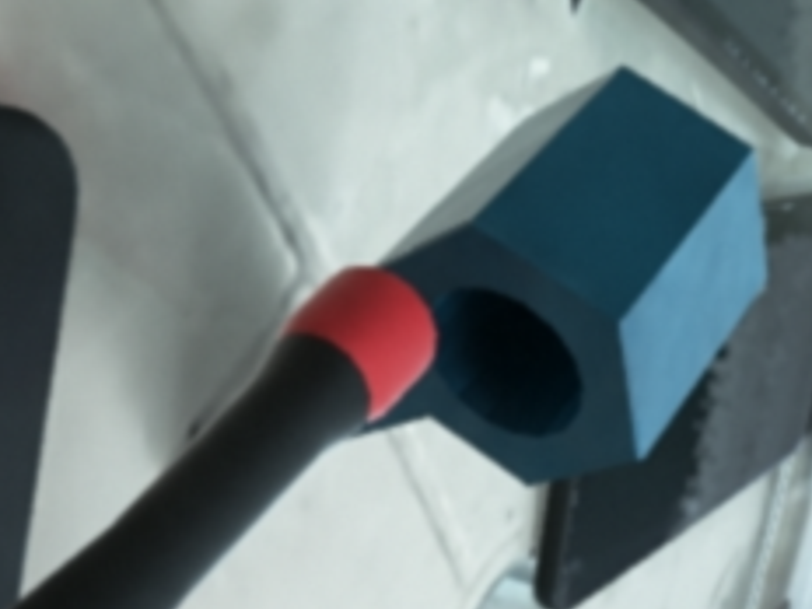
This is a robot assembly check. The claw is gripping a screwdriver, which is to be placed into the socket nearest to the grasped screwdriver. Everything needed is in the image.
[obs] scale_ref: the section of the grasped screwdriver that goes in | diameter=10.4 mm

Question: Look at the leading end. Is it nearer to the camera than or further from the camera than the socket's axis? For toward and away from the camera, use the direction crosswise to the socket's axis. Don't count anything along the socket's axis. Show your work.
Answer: Leading end at [380, 319], socket at [502, 364]
Gap along the axis ≈ 9.4 mm
Pushed straight in, it lands at [440, 258]
Its miss has a component of 36.2 px nearer to the camera
Scale that way ≈ 7.65 px/mm
Offset = 36.2 / 7.65 = 4.7 mm
Answer: Nearer

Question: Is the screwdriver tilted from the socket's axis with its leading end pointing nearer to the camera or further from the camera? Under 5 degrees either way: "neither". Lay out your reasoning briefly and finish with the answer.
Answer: If it were straight, the screwdriver would be seen about 51° from end-on
It's seen about 39° from end-on
Its rear end leans 51 - 39 = 12° nearer to the camera, so its leading end points further from the camera
Answer: Further

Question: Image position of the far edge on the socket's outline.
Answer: [462, 403]

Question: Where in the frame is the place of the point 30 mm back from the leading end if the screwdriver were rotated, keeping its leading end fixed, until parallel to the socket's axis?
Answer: [147, 562]
